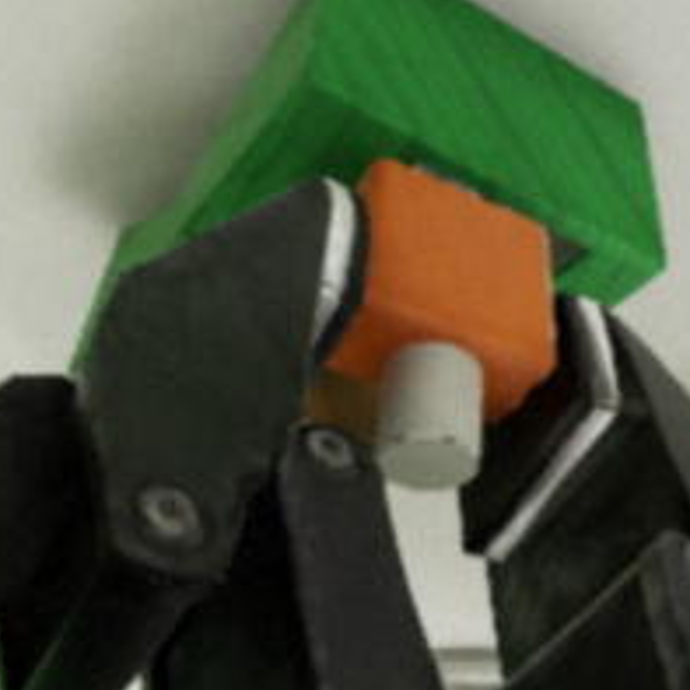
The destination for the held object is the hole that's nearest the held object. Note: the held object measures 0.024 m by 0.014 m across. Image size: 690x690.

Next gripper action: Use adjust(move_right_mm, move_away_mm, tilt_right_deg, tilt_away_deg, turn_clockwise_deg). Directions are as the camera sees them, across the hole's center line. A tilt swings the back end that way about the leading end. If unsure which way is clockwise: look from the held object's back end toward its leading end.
adjust(3.6, 7.9, -1, 6, 7)
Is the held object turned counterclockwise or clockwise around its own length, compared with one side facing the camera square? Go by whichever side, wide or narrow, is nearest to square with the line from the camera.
clockwise
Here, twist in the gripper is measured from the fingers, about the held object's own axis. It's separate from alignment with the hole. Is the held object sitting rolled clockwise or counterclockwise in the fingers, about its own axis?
counterclockwise
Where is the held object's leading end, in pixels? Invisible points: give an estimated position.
(441,221)
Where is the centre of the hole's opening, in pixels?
(468,244)
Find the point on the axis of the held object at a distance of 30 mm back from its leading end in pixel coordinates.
(429,416)
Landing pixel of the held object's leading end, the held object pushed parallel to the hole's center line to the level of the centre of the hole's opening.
(443,202)
